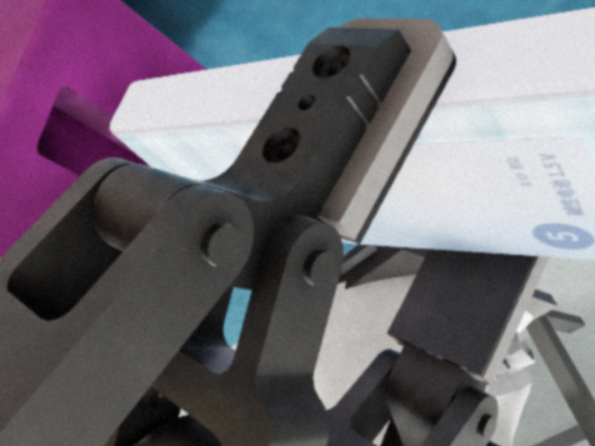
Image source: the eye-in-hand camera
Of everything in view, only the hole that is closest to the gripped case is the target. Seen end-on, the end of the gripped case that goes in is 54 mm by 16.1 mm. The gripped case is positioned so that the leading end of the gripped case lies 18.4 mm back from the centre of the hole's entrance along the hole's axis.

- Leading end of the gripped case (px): [182, 163]
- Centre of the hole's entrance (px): [127, 163]
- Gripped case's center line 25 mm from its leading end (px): [254, 162]
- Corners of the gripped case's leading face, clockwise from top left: [129, 79], [245, 191], [227, 235], [103, 129]
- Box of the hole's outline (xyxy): [34, 82, 202, 231]
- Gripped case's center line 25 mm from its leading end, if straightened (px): [253, 162]
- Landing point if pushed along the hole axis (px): [137, 164]
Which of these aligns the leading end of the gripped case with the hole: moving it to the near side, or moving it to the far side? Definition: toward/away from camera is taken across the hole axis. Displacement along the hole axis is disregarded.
Near side
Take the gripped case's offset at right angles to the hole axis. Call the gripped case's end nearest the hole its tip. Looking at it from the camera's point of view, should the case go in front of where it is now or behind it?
front
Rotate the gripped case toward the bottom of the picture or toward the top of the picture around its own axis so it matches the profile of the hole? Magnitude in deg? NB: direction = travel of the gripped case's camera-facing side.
Down, 9°
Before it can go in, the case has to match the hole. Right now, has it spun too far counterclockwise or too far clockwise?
clockwise
